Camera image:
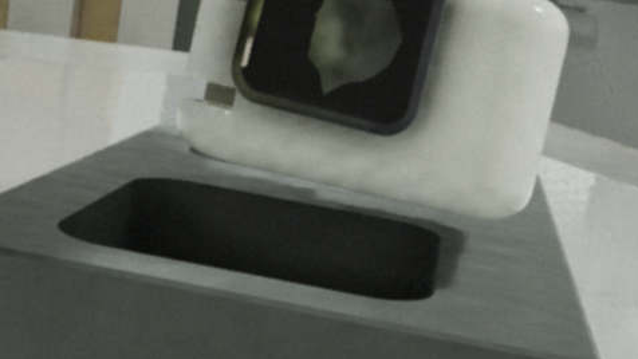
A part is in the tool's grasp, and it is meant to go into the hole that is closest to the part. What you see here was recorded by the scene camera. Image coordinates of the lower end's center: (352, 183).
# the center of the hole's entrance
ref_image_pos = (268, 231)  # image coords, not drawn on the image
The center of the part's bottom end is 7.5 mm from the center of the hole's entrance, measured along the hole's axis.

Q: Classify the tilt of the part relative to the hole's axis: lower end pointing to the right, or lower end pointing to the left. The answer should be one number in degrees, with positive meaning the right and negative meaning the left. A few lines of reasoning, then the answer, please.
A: Lower end at (352, 183)
10 mm back along its center line: (369, 111)
If it were straight, that would be at (365, 111)
The difference has a component of 3.9 px to the right
At about 7.37 px/mm, that's 3.9 / 7.37 = 0.5 mm
Its back end leans asin(0.5 / 10) = 3° that way, so its lower end points to the left
=> -3
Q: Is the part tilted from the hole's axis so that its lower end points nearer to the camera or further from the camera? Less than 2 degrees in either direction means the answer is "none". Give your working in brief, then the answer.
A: Lower end at (352, 183)
10 mm back along its center line: (369, 111)
If it were straight, that would be at (365, 111)
The difference has a component of 1.0 px further from the camera
At about 0.9 px/mm, that's 1.0 / 0.9 = 1.1 mm
Its back end leans asin(1.1 / 10) = 6° that way, so its lower end points nearer to the camera
=> nearer
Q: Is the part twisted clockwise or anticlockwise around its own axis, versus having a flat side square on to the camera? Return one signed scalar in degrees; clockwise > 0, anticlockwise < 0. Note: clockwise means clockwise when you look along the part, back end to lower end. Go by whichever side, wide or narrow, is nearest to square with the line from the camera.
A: 3
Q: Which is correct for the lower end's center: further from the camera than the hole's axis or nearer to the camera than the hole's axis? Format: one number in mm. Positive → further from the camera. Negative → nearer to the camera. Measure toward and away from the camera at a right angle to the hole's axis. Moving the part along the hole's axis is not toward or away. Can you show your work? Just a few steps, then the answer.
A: Lower end at (352, 183), hole at (268, 231)
Gap along the axis ≈ 7.5 mm
Pushed straight in, it lands at (343, 235)
Its miss has a component of 7.9 px further from the camera
Scale that way ≈ 1.65 px/mm
Offset = 7.9 / 1.65 = 4.8 mm
=> 4.8
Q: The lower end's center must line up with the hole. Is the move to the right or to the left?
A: left
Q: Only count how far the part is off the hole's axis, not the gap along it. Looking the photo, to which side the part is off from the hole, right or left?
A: Right
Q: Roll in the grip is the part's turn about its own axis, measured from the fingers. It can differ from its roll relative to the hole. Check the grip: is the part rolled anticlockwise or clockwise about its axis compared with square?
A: clockwise
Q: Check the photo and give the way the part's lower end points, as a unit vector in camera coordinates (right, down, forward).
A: [-0.22, 0.97, 0.07]
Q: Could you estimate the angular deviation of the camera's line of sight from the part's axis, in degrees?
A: 87 degrees
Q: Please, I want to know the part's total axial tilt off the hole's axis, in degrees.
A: 7 degrees
